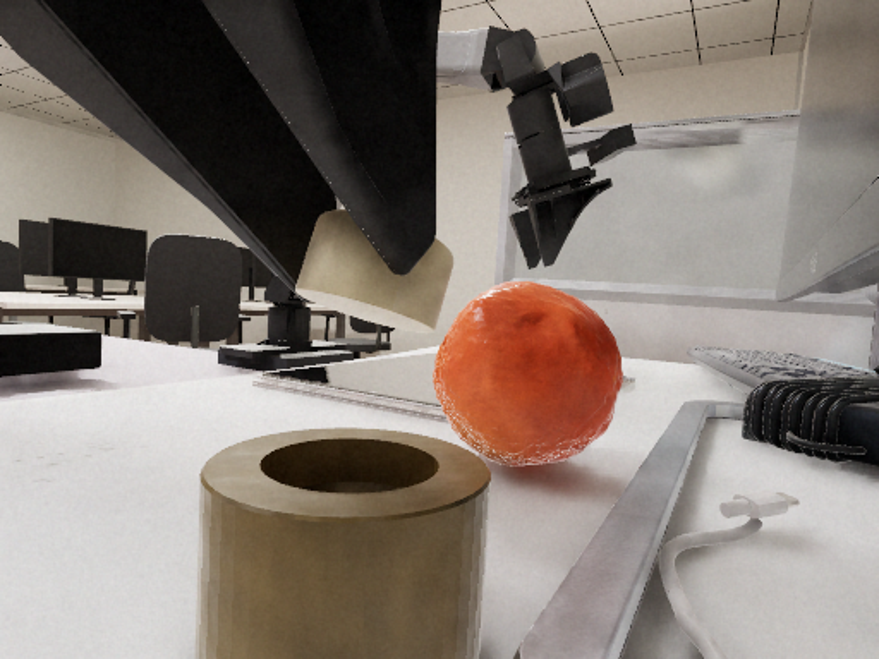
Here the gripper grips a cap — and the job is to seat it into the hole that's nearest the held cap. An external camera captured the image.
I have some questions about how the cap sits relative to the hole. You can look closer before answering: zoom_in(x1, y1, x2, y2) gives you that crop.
zoom_in(150, 150, 530, 530)
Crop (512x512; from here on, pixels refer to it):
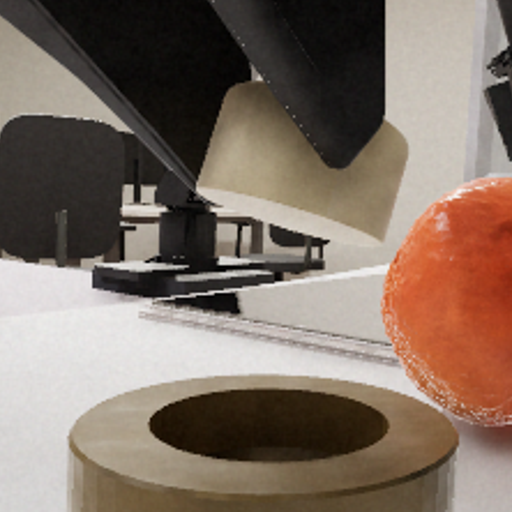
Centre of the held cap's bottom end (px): (290, 219)
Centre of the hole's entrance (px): (271, 419)
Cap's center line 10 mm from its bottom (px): (308, 159)
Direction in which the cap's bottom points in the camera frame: [-0.27, 0.96, -0.12]
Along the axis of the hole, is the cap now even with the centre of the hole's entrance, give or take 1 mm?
No
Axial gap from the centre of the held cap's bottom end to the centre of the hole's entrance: 29.5 mm
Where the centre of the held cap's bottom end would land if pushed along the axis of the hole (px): (281, 406)
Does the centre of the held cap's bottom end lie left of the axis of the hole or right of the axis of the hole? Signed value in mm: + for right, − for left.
+1.4
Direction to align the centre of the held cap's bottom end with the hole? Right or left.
Left
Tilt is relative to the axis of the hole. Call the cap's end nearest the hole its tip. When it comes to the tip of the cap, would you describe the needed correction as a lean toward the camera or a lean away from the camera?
Away
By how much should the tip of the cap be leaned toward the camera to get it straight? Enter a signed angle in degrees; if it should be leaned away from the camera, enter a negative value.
-9°
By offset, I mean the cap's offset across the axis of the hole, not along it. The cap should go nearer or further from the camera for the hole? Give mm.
Nearer, 7.0 mm.
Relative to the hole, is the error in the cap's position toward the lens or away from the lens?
Away from the lens
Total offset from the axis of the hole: 7.1 mm
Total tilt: 16°
